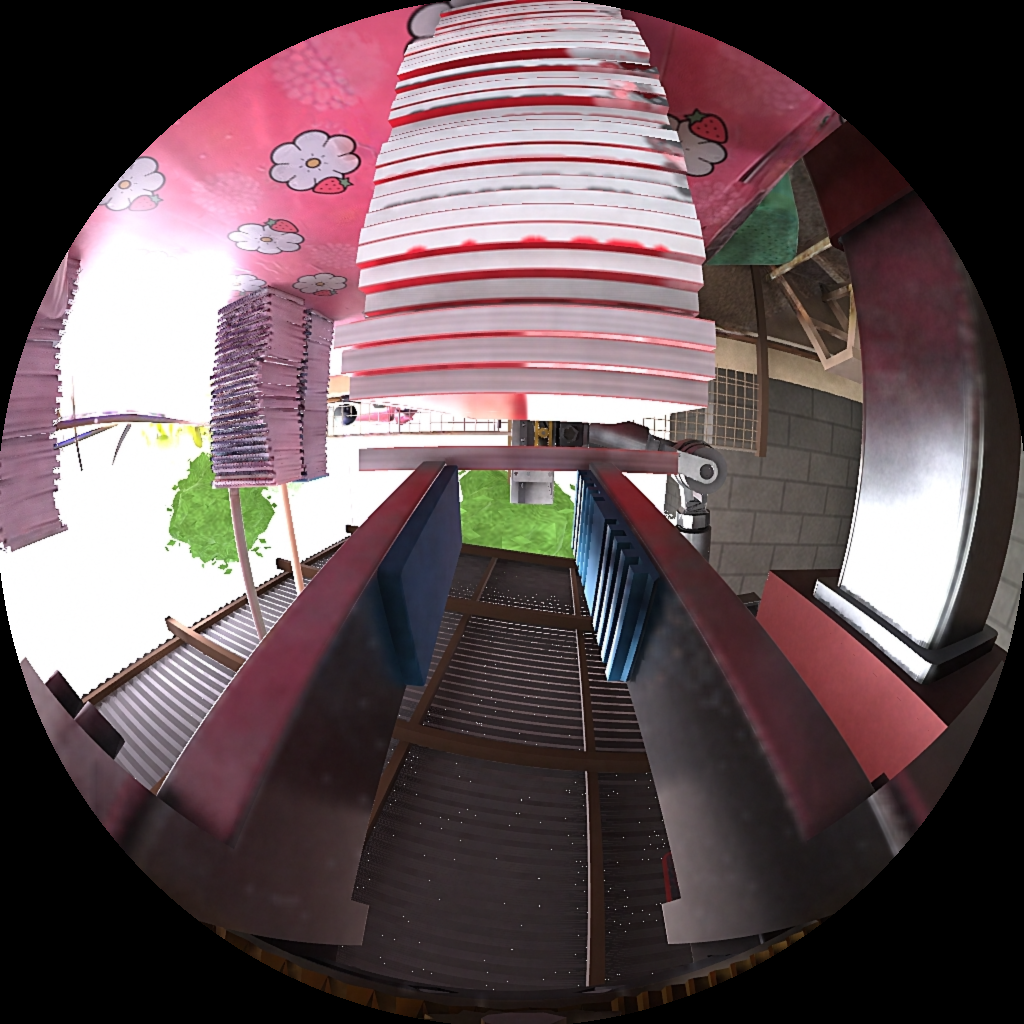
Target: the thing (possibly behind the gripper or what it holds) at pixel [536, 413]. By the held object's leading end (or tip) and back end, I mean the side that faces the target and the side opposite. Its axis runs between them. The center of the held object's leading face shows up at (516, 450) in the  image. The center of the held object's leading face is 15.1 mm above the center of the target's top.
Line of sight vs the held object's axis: 89°
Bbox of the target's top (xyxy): [346, 401, 710, 423]
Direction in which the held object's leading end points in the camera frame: [0.01, -0.99, -0.16]
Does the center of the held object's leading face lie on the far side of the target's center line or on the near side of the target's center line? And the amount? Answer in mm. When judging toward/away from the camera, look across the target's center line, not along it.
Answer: Hard to tell from this view: somewhere between 2.0 mm to the near side and 23.0 mm to the far side. I'd look again from closer, or from another side.
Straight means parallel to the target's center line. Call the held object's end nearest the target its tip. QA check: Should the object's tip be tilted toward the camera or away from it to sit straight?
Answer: The tip should be tilted 4° toward the camera.
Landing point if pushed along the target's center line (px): (517, 414)
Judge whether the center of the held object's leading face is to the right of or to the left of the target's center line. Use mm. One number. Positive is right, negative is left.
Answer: -7.5
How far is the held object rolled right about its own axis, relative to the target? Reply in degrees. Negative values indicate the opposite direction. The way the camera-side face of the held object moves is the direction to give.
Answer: 7
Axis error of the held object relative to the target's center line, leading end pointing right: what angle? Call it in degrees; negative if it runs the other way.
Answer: -1
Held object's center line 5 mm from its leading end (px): (516, 462)
